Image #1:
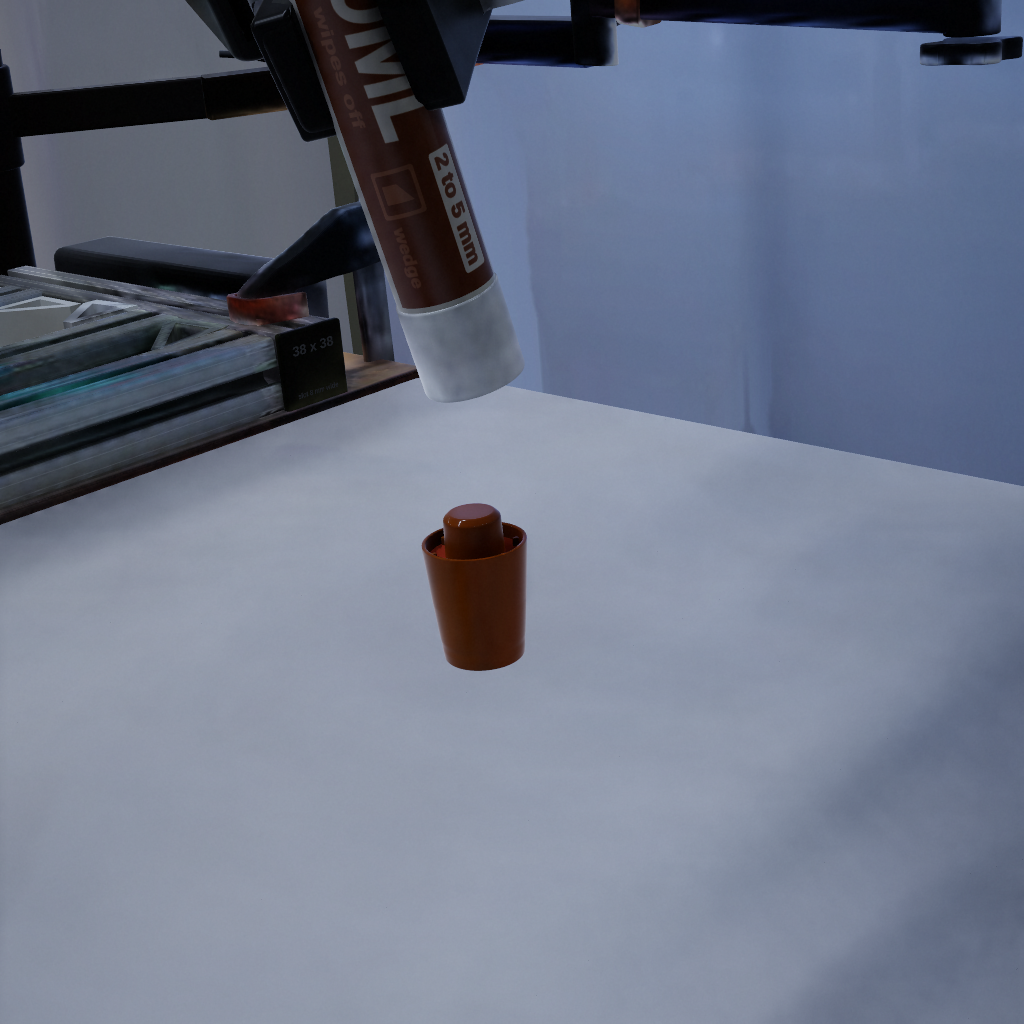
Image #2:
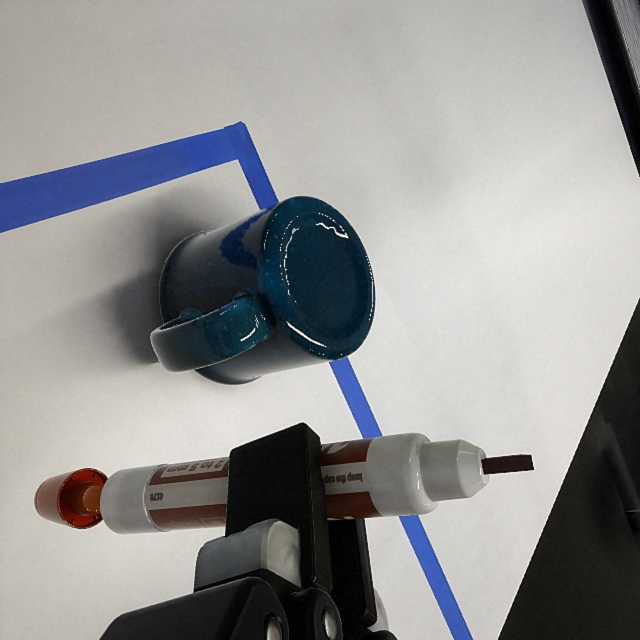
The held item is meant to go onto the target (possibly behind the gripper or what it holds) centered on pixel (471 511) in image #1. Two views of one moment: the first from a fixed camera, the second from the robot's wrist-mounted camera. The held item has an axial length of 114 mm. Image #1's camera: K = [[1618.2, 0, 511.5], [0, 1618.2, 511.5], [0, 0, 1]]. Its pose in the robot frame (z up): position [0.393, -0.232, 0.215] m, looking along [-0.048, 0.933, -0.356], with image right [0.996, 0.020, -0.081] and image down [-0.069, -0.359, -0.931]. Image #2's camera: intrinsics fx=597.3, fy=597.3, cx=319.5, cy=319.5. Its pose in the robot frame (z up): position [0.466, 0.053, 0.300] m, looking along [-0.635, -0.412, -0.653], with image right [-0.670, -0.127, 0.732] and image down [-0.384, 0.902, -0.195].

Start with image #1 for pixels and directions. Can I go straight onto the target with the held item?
No. Swing the held item's tail end 12° right and 6° away from the camera, pivoting on its leading end. Shift the held item 2.9 mm left and 1.2 mm towards the camera. Then push it straight on.
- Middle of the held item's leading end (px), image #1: (475, 378)
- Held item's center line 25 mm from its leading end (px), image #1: (430, 244)
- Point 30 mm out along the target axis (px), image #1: (455, 347)
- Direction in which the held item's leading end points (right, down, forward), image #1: [0.29, 0.85, 0.44]
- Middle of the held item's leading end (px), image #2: (124, 501)
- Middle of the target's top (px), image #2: (94, 498)
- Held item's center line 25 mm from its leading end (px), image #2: (191, 494)
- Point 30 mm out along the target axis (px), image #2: (146, 498)
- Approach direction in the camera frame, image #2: [-0.73, 0.20, 0.65]
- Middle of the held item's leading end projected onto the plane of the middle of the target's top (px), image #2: (85, 501)
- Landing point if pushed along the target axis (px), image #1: (487, 507)
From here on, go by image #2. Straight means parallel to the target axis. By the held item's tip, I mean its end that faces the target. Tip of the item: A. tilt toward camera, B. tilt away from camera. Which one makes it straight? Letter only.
B
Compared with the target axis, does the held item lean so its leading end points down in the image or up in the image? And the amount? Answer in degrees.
4° down
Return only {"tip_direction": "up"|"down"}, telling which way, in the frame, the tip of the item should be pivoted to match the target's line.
{"tip_direction": "up"}
